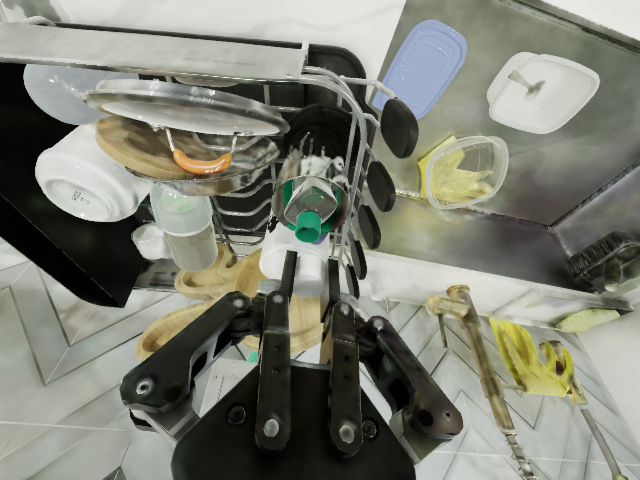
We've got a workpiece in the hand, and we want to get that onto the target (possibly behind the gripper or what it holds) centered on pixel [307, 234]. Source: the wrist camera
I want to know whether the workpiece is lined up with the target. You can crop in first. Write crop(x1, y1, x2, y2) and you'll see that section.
crop(240, 200, 360, 320)
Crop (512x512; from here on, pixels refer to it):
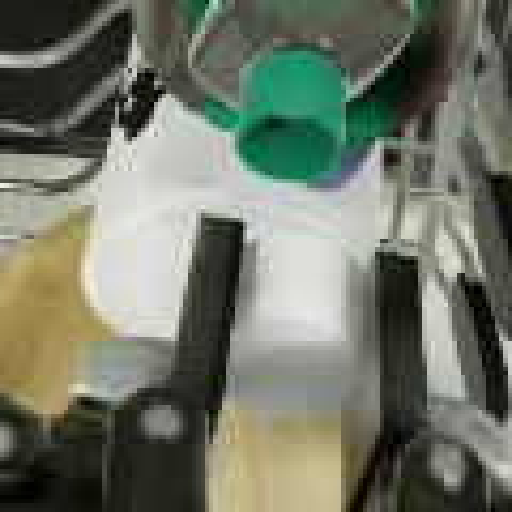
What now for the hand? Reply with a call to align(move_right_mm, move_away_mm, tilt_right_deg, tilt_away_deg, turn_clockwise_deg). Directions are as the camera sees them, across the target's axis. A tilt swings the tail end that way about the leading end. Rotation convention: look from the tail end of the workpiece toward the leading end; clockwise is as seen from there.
align(-2.3, 5.9, -2, 11, 0)
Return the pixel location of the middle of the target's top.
(289,148)
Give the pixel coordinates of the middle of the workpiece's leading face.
(290,284)
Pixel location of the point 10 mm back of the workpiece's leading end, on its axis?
(288,330)
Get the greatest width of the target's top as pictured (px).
109 px
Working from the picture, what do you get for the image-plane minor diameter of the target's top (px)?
72 px
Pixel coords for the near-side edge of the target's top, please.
(292,110)
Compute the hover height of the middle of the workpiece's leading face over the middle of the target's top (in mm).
34.7 mm
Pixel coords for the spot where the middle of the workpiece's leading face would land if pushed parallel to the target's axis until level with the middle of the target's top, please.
(303,127)
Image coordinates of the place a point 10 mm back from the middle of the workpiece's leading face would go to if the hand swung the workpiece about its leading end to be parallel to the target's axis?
(285,337)
